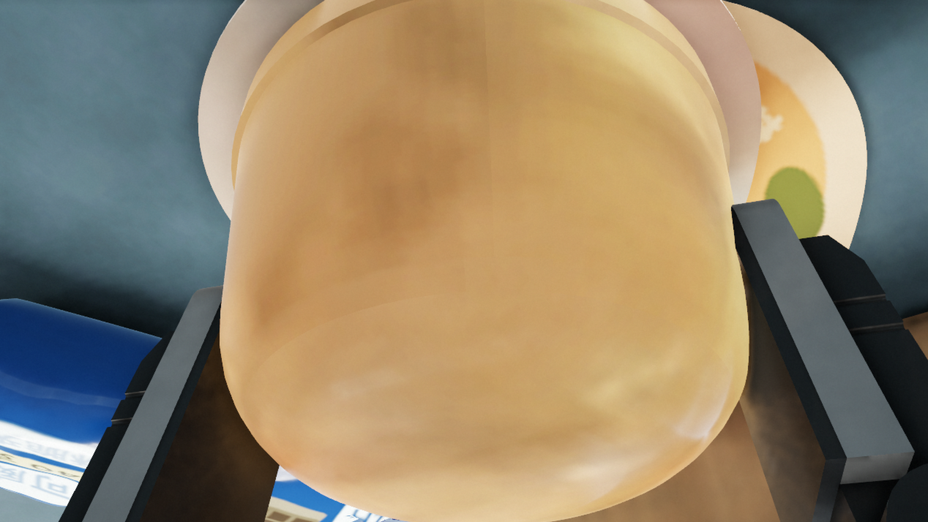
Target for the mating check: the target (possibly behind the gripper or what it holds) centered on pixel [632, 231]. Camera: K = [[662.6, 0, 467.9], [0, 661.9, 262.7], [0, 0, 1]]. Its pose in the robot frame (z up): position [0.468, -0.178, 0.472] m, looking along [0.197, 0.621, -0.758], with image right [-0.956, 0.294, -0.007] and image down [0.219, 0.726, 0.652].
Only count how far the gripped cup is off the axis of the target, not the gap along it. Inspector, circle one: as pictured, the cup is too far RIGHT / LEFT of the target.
Left
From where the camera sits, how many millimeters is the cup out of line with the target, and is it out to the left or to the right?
22.7 mm, to the left
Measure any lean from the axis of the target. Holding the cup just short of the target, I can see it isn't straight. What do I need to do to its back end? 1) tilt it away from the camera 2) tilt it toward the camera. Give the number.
2
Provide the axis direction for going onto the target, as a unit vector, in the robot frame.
[0.00, 0.00, -1.00]
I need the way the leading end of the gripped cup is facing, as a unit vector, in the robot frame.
[-0.03, -0.18, -0.98]
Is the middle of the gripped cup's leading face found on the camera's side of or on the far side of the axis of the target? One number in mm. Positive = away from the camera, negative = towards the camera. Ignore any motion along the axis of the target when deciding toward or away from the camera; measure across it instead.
-23.0
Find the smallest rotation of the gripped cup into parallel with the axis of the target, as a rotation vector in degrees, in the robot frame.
[10, -2, 0]
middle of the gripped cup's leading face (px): (493, 184)
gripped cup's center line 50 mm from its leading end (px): (509, 480)
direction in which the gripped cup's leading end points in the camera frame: [-0.01, -0.78, 0.63]
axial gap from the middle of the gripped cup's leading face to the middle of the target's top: 9.1 mm
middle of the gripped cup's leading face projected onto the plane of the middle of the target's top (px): (491, 155)
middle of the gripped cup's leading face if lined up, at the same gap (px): (641, 262)
